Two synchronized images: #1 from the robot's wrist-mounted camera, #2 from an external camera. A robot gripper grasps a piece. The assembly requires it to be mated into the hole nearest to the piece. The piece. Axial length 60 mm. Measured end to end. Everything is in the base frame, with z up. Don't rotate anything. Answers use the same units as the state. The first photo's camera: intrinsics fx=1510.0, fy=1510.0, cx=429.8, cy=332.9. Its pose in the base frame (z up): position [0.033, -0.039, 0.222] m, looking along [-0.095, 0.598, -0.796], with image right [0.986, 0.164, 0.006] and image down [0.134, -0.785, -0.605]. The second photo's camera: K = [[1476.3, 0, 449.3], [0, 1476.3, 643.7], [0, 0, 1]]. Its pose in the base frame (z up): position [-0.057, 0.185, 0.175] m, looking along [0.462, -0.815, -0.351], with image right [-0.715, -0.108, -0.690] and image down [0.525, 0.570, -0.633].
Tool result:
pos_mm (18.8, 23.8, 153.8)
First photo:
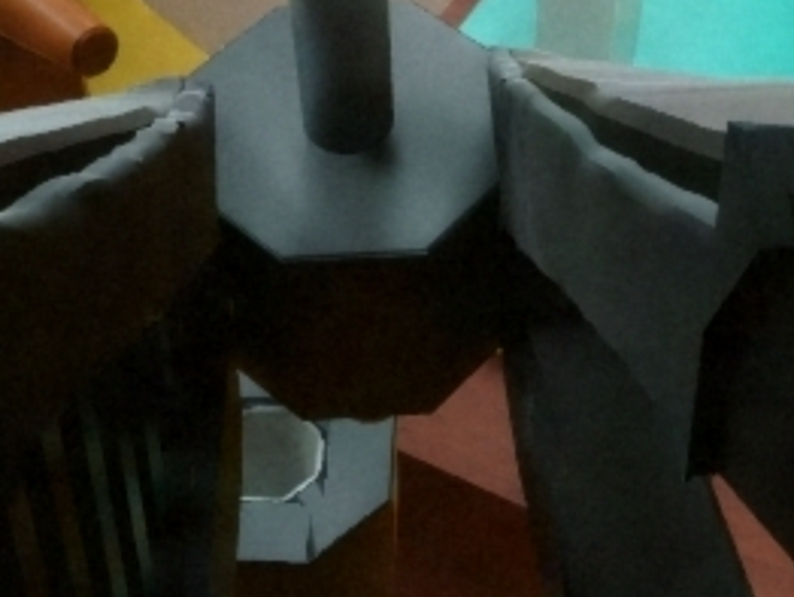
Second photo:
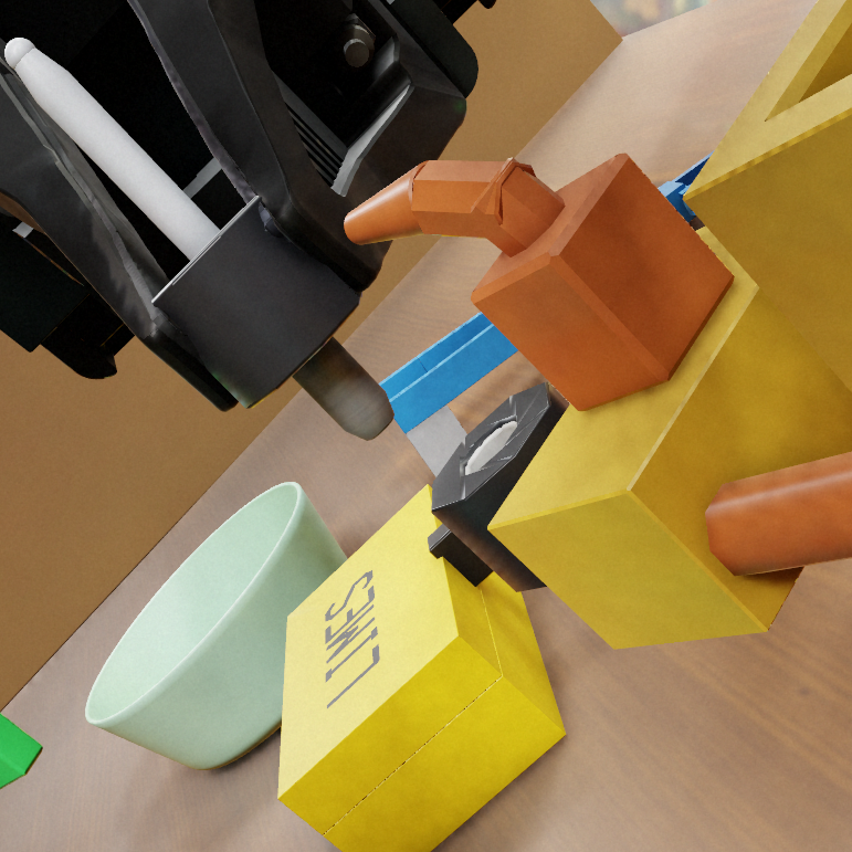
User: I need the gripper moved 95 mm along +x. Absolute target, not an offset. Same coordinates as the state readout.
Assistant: (113.8, 23.8, 153.8)
